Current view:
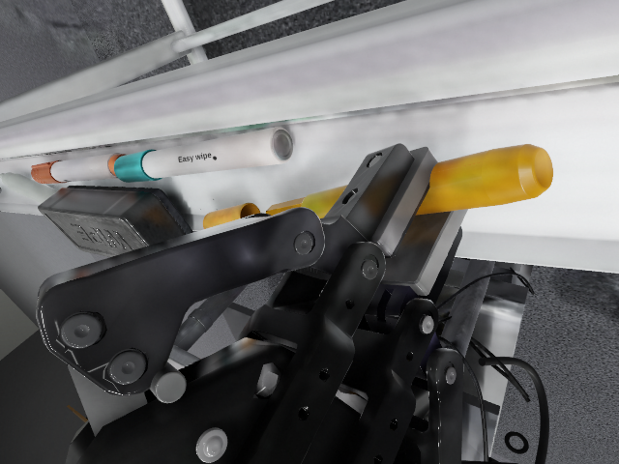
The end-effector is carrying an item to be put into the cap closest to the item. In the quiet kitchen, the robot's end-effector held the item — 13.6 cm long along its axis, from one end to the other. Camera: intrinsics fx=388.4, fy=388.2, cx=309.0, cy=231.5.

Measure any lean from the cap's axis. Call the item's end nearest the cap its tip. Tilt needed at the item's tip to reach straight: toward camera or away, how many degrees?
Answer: Toward, 13°
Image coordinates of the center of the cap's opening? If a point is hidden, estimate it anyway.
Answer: [250, 216]
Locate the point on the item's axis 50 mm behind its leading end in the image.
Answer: [332, 206]
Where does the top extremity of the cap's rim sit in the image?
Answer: [248, 203]
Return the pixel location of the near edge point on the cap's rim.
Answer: [240, 218]
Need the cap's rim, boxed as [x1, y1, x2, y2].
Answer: [240, 203, 260, 229]
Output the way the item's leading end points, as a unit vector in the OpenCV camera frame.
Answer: [-0.56, 0.06, 0.82]
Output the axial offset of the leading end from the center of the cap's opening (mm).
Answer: 18.3 mm
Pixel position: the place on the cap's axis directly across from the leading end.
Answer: [272, 212]
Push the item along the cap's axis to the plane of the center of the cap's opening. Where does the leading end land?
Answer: [254, 220]
